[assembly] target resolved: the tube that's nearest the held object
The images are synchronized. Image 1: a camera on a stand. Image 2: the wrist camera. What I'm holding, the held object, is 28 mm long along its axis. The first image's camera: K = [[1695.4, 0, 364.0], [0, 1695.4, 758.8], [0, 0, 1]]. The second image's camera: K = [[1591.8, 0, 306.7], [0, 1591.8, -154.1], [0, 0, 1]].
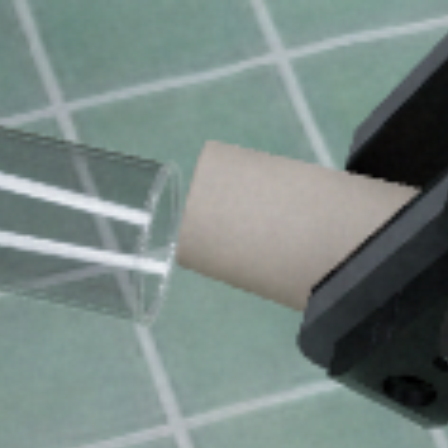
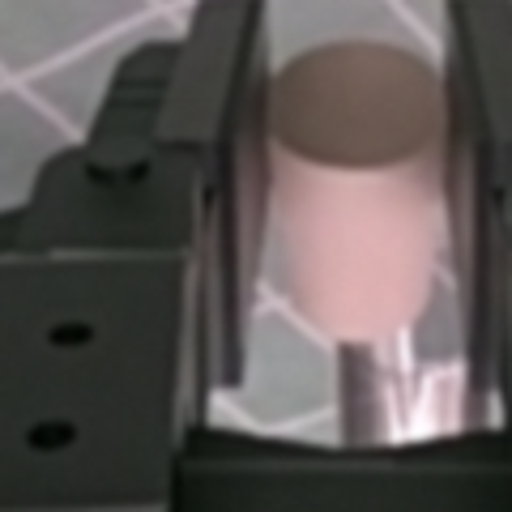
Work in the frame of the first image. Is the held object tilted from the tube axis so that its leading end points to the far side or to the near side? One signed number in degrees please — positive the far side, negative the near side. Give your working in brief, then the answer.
If it were straight, the held object would be seen about 80° from end-on
It's seen about 86° from end-on
Its tail end leans 86 - 80 = 6° to the far side, so its leading end points to the near side
Answer: -6
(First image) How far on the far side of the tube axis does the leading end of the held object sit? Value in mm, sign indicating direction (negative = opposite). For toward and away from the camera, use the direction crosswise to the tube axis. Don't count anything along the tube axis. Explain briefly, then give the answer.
The first image: leading end at (190, 202), tube at (163, 246)
The second image: leading end at (359, 287), tube at (419, 290)
Let g be the gap along the axis, d the offset away from the first image's camera, and s the offset downward in the first image
s ≈ -5.8 mm
In the first image it looks 2.3 mm out along the axis: 0.98 g + 0.19 d = 2.3
In the second image it looks -6.6 mm across the axis (right is positive): -0.63 d + 0.78 s = -6.6
Solving: g = 1.7 mm, d = 3.3 mm
Answer: 3.3
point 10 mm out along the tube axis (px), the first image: (243, 264)
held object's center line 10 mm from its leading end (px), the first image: (268, 226)
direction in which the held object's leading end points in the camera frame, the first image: [-0.96, -0.26, -0.11]
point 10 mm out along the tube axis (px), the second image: (421, 237)
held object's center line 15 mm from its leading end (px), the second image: (357, 190)
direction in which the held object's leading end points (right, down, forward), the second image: [0.03, 0.83, 0.56]
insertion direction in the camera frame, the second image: [0.03, 0.75, 0.66]
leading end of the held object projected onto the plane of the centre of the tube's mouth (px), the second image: (359, 296)
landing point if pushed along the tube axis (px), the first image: (176, 199)
